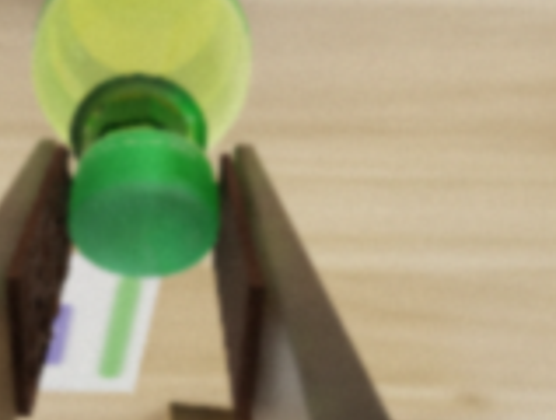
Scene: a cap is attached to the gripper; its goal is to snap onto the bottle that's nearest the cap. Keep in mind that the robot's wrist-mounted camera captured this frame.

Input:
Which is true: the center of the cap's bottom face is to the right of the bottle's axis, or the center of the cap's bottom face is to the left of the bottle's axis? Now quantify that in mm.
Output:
right, 1.6 mm

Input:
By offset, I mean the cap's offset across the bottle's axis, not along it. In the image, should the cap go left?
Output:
Yes

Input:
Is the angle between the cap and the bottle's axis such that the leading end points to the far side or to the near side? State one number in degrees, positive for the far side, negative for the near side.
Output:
-13

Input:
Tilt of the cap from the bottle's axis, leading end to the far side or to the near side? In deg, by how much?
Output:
near side, 13°
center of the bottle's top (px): [137, 168]
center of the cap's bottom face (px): [144, 181]
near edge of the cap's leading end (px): [146, 127]
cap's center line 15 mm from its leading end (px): [143, 236]
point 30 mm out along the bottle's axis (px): [134, 254]
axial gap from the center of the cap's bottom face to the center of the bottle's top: 5.5 mm
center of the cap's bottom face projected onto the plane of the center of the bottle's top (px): [144, 167]
